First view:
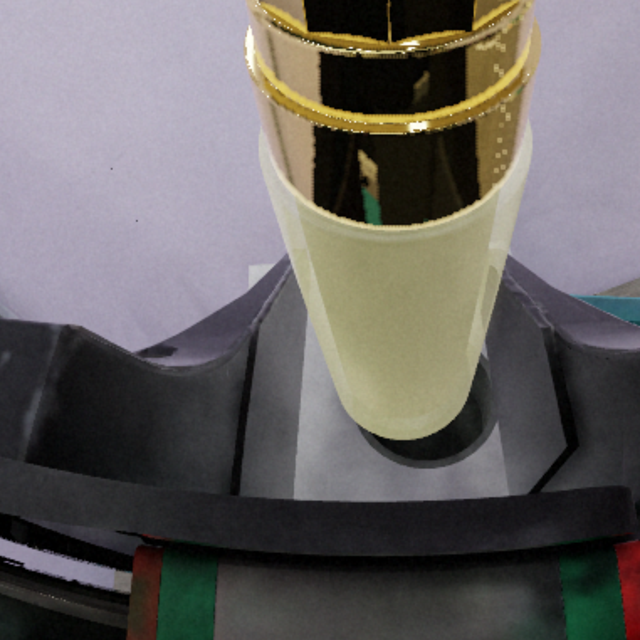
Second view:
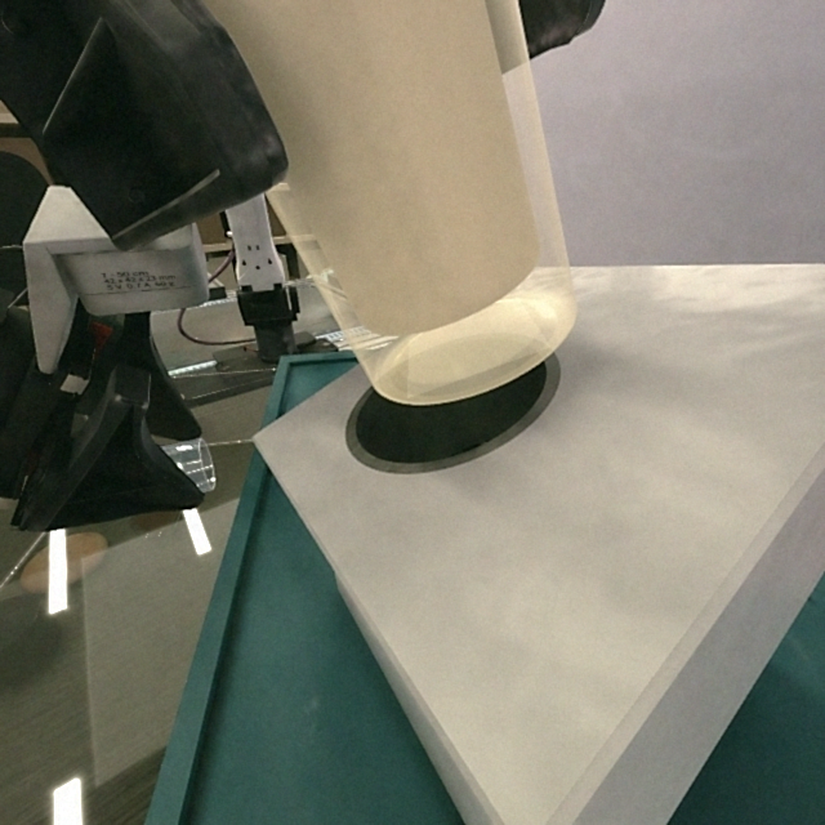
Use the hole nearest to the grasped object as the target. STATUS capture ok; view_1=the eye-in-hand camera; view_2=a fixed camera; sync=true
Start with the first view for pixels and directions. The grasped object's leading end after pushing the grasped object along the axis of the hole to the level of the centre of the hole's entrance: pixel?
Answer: (404, 386)

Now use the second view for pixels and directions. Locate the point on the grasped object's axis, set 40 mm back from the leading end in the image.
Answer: (381, 112)

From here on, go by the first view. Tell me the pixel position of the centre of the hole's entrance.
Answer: (426, 397)

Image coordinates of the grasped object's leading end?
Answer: (403, 376)

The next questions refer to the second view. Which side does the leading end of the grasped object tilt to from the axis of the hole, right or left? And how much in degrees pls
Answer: right, 1 deg

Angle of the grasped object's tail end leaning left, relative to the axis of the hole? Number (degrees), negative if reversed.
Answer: +1

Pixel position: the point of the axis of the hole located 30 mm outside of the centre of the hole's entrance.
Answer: (388, 257)

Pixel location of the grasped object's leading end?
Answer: (467, 342)

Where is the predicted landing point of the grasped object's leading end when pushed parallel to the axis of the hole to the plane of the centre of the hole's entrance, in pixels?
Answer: (480, 379)

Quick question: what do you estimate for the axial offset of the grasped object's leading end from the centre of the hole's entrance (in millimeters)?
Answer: 9.1 mm

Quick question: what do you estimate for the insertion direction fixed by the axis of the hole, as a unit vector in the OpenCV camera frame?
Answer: [0.38, 0.76, 0.53]

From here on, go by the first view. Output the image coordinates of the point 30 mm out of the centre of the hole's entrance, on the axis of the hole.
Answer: (427, 364)

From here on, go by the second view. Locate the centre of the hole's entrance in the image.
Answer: (444, 391)
